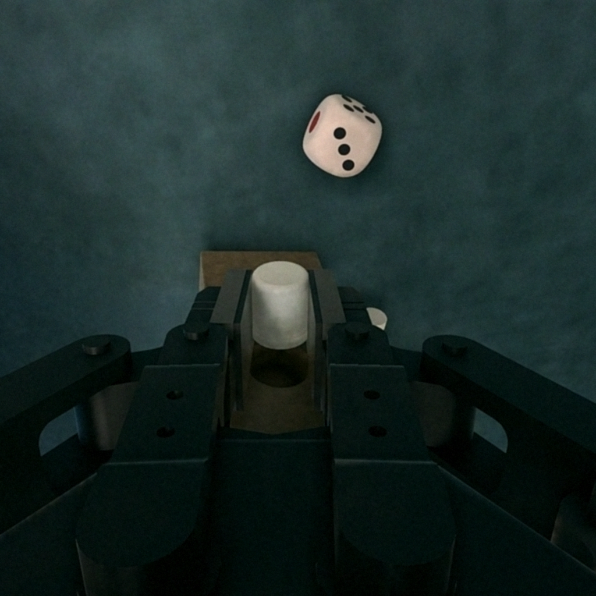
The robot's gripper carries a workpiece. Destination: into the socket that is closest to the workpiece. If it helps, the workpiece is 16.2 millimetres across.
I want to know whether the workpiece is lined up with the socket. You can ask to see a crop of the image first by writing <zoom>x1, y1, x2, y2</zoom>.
<zoom>190, 230, 360, 400</zoom>
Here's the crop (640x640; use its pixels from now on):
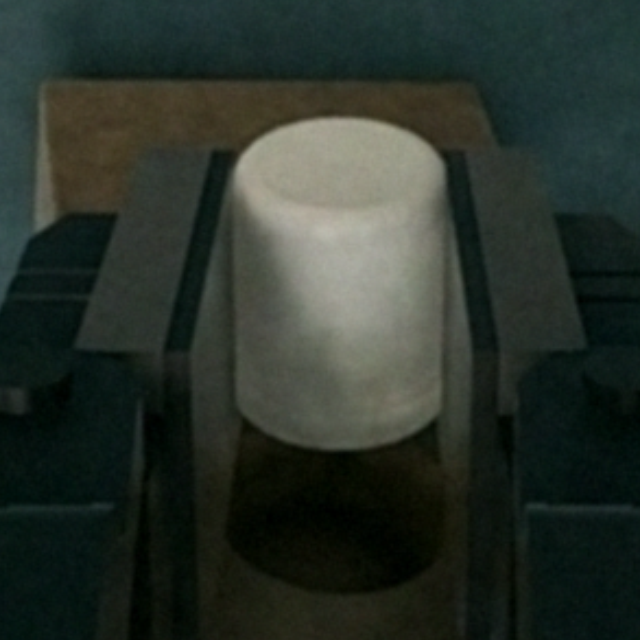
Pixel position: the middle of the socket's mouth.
x=333, y=501
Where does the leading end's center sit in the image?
x=340, y=382
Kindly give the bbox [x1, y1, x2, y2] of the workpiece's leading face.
[230, 318, 449, 451]
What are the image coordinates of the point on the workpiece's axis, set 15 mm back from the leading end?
x=340, y=209
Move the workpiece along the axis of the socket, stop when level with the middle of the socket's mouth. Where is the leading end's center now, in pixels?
x=331, y=438
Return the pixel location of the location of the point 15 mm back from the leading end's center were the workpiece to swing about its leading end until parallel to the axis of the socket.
x=366, y=223
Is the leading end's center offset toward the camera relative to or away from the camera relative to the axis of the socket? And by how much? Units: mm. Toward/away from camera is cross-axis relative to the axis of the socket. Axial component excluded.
away, 6.5 mm
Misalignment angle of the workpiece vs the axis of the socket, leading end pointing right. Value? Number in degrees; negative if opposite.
7
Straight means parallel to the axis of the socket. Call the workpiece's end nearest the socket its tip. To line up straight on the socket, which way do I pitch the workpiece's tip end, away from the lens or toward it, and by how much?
Away from the lens, 5°
